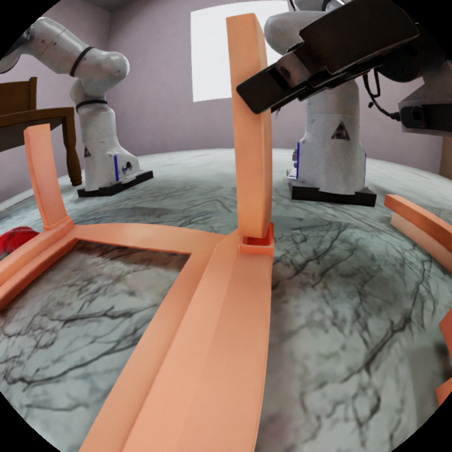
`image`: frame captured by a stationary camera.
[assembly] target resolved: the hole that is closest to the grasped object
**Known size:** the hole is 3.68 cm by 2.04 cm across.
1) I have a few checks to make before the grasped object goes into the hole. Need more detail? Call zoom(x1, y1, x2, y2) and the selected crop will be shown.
zoom(180, 90, 370, 280)
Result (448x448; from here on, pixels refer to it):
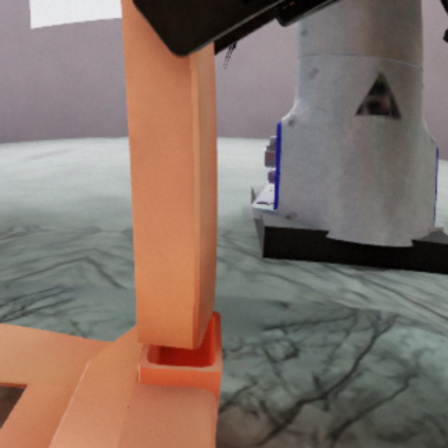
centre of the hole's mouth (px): x=183, y=336
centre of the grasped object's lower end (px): x=179, y=320
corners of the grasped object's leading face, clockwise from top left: x=163, y=298, x=215, y=302, x=198, y=350, x=135, y=342
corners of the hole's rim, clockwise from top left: x=157, y=310, x=215, y=313, x=216, y=368, x=144, y=364
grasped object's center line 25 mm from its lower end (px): x=179, y=249
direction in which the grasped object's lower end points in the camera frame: [0.06, 0.90, 0.43]
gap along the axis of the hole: 0 mm
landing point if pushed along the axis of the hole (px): x=179, y=321
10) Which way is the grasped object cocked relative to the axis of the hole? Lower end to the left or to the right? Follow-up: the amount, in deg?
1 degree right
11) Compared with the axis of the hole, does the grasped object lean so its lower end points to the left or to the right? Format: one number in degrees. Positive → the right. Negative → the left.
+1
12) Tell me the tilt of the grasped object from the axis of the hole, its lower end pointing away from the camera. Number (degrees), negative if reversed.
0
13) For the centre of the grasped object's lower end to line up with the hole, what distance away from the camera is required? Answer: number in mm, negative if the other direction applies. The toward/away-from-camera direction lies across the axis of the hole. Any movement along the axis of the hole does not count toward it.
-10
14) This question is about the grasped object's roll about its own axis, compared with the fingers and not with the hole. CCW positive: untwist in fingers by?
+9°
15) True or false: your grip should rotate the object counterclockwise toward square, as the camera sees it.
True
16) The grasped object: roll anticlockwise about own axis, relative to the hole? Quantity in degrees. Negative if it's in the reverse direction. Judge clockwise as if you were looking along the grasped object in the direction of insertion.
-9
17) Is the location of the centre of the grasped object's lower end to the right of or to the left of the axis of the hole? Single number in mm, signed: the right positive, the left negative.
-2
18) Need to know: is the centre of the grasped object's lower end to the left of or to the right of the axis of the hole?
left
